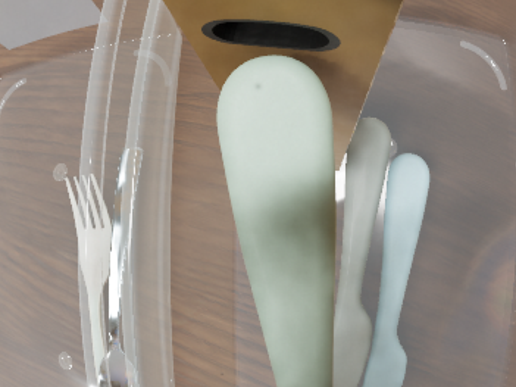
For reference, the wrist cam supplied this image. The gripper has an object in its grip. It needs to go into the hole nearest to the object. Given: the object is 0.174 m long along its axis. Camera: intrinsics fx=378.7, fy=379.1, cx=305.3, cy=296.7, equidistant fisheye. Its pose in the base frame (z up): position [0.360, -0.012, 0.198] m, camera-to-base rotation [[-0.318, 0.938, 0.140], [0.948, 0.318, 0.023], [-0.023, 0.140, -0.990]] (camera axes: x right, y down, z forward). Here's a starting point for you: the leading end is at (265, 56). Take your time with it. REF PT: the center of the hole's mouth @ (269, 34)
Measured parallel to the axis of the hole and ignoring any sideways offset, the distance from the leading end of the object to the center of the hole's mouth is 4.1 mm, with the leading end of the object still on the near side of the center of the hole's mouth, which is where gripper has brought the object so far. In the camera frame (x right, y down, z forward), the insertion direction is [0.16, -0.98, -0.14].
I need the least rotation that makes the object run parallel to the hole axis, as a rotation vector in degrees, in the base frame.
[2, -11, -15]

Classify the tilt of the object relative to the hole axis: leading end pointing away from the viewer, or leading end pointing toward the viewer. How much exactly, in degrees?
8 degrees toward

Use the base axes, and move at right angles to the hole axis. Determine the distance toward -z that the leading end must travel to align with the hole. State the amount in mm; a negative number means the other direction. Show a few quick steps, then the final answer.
Move to the right ≈ -0.3 mm, along [-0.16, 0.96, -0.22]
Move away from the viewer ≈ -2.1 mm, along [0.04, -0.21, -0.98]
z: -0.3 × -0.22 + -2.1 × -0.98 = 2.1 mm
Answer: -2.1

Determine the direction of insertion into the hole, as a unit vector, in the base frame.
[-0.99, -0.16, 0.00]

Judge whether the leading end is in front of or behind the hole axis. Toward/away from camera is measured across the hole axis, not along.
Behind

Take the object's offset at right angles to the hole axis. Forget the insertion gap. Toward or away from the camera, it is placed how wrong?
Too far away from the camera

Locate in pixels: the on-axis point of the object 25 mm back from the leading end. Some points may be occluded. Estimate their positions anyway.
(280, 178)

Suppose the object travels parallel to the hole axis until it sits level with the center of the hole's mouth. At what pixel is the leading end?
(269, 39)

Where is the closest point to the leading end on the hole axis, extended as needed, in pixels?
(265, 52)

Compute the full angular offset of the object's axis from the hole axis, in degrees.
19
